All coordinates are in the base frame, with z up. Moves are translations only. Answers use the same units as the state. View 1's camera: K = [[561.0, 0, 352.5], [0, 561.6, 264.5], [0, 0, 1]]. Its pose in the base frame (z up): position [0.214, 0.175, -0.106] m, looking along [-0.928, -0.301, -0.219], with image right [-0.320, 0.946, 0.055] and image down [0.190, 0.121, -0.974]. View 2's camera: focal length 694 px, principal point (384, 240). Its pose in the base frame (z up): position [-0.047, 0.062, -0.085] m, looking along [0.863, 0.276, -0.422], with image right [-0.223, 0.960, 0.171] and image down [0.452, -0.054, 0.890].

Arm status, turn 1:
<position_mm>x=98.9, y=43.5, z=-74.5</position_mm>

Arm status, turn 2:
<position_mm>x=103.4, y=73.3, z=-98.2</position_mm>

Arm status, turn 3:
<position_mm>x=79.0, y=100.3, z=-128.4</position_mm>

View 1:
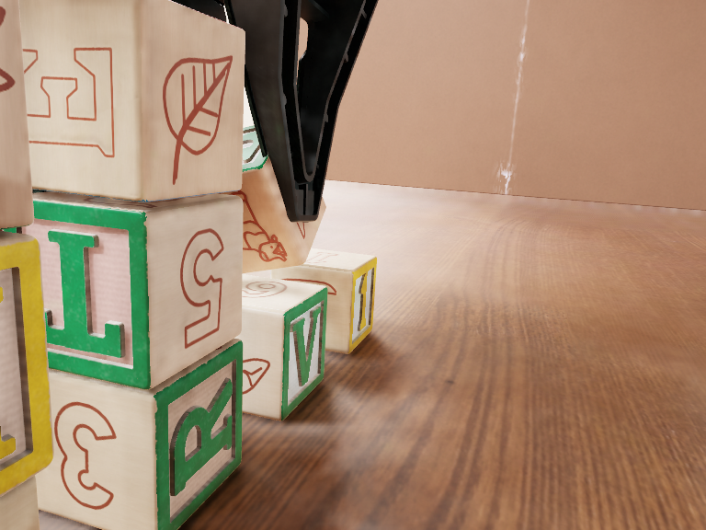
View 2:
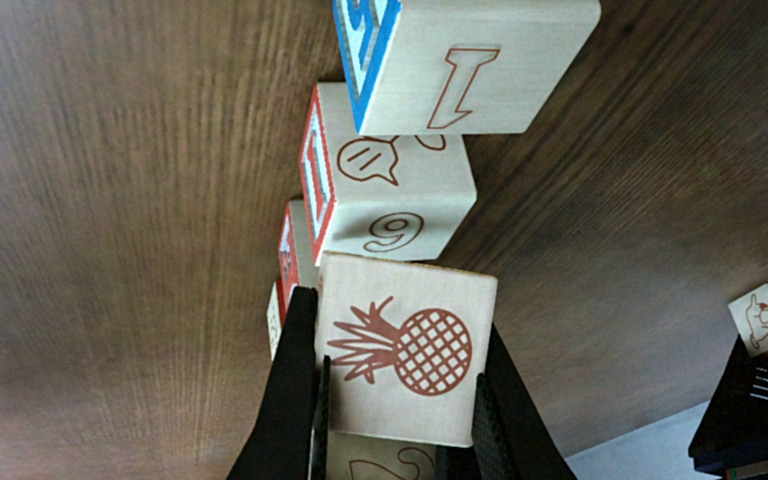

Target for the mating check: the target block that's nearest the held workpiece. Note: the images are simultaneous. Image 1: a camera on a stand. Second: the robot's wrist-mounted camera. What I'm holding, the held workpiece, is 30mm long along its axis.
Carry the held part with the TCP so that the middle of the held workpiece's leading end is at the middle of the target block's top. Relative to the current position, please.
x=11.8, y=2.8, z=-11.6
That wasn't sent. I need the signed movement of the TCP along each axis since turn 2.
x=-24.4, y=27.0, z=-30.2
